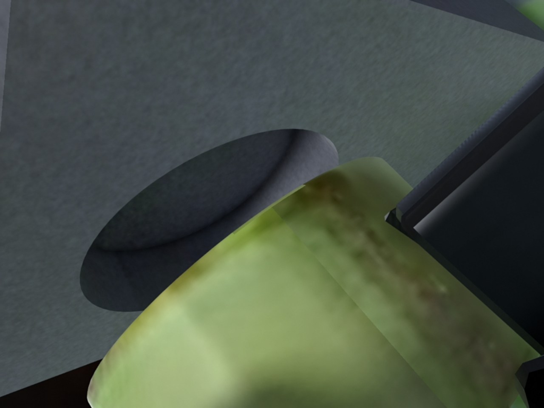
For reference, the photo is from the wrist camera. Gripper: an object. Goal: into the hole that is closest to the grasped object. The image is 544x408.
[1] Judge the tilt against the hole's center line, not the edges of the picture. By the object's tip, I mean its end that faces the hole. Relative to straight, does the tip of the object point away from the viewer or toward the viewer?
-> toward

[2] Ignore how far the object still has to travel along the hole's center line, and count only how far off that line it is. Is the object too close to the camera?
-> Yes.

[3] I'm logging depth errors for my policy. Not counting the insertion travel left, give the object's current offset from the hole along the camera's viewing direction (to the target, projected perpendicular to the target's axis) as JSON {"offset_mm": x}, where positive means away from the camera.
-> {"offset_mm": -23}

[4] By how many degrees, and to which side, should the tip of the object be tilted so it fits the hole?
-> 8° to the right

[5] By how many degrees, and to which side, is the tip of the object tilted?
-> 8° to the left
